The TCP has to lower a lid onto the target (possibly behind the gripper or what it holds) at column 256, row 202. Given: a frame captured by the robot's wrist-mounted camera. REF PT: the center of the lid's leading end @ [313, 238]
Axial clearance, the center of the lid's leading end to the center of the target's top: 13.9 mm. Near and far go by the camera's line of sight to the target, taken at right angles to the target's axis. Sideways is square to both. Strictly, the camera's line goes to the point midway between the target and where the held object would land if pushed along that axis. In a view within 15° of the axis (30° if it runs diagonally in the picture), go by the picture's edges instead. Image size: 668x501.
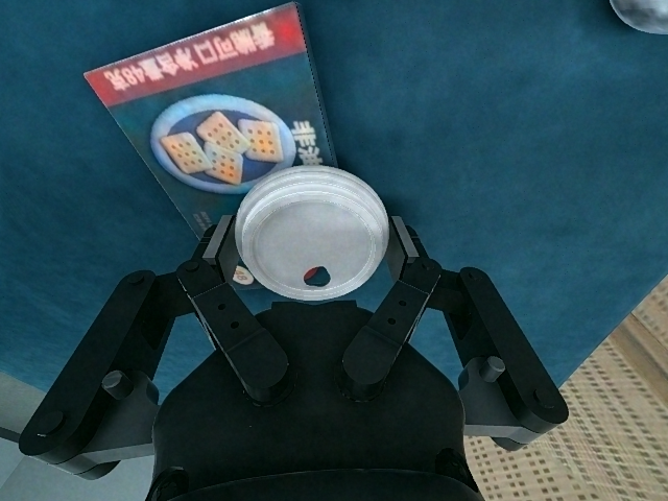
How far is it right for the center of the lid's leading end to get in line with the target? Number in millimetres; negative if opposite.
-36
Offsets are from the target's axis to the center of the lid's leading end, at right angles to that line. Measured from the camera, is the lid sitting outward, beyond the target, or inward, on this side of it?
Outward
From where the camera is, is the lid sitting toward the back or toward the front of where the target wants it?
back
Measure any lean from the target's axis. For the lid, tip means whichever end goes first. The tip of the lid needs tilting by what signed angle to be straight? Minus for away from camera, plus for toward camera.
+3°
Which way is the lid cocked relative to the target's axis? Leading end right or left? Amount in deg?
5° left
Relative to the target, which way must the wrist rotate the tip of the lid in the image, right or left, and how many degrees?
Right, 5 degrees
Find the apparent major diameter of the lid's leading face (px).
153
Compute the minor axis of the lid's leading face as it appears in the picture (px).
124
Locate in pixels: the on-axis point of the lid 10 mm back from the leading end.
[314, 249]
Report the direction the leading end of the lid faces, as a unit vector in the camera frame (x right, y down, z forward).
[-0.07, -0.63, 0.77]
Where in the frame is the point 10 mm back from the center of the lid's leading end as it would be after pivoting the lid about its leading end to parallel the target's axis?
[312, 249]
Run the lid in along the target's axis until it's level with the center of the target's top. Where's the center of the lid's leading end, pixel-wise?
[315, 223]
